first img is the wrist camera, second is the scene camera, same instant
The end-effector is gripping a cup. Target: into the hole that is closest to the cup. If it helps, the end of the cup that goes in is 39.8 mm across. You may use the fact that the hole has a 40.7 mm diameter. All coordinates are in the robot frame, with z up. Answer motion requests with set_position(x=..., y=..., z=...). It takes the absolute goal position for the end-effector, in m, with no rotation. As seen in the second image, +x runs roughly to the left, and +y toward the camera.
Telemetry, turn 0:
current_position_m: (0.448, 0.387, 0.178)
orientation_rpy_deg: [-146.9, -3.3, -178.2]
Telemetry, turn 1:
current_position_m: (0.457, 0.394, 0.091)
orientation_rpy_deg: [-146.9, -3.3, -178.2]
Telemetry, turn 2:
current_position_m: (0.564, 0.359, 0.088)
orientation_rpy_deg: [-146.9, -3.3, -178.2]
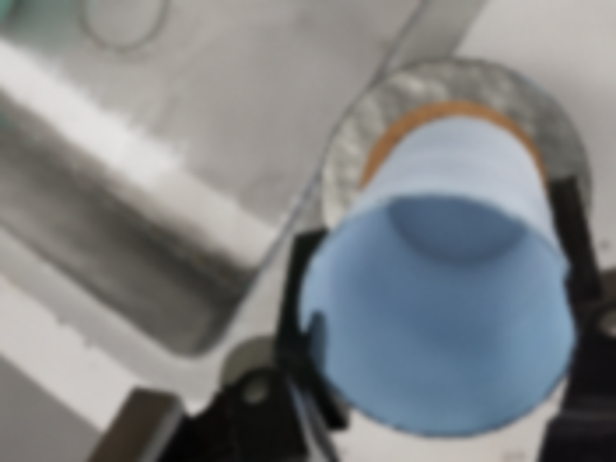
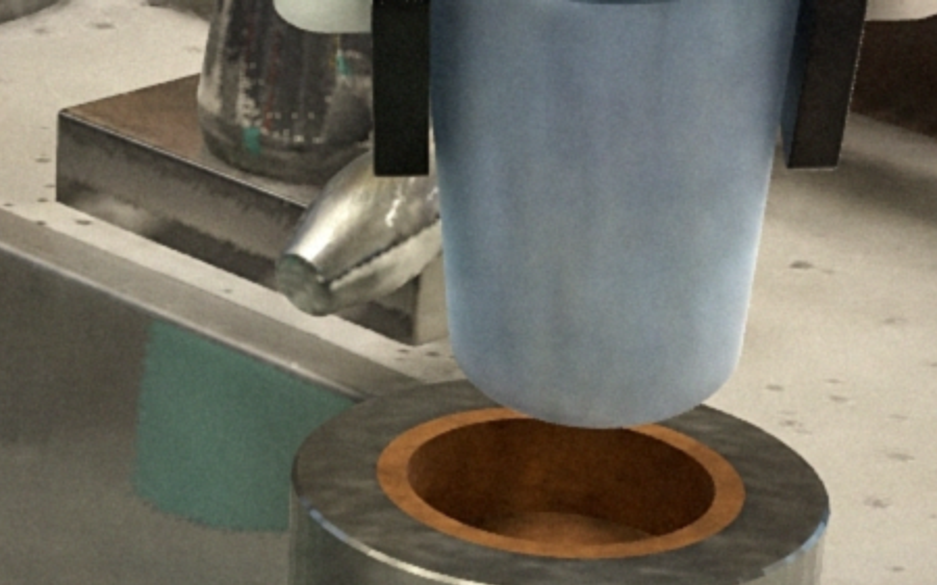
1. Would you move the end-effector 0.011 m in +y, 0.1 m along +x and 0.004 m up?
set_position(x=0.664, y=0.370, z=0.092)
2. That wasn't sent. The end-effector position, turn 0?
(0.448, 0.387, 0.178)
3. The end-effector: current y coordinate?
0.359
